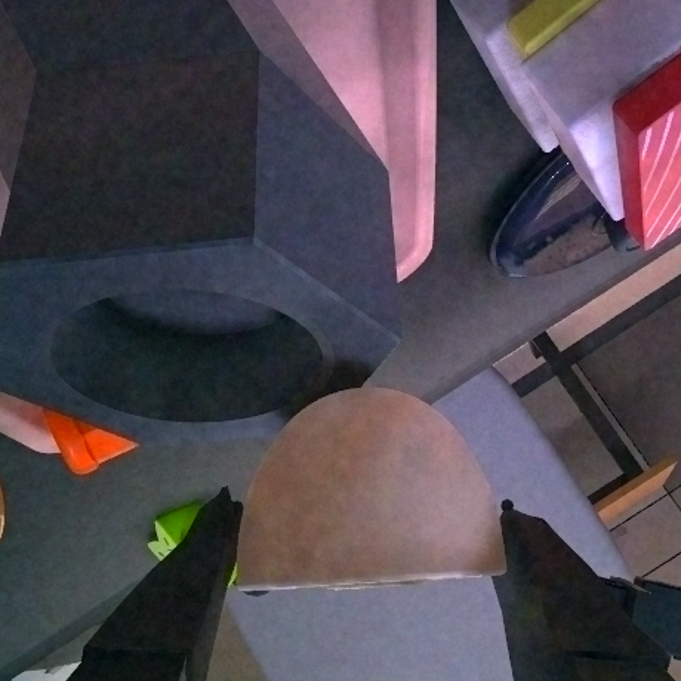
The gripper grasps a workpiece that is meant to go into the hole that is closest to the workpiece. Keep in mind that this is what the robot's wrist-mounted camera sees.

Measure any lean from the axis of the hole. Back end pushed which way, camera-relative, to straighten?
Toward the camera.
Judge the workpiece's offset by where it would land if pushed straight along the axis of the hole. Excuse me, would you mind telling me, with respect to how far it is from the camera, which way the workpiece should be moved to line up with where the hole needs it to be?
Nearer the camera
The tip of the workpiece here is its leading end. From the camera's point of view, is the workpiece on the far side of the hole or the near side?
The far side
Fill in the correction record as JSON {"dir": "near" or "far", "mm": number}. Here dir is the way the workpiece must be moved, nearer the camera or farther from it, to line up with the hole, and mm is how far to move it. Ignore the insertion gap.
{"dir": "near", "mm": 2.2}
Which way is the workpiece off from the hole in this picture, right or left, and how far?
Right, 26.2 mm
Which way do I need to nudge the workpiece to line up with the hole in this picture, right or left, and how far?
Left, 26.2 mm
